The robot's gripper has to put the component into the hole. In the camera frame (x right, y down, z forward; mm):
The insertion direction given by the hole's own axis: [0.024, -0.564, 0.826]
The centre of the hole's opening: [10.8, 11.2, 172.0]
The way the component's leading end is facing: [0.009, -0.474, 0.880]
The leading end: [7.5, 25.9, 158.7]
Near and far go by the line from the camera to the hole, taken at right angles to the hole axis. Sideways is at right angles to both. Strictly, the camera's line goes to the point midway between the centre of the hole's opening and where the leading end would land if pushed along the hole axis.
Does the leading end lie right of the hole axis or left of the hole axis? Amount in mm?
left, 3.0 mm
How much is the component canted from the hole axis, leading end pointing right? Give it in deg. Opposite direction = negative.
-1.2
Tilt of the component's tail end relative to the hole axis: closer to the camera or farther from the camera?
closer
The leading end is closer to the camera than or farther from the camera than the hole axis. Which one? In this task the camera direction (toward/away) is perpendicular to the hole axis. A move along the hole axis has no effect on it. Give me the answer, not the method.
farther
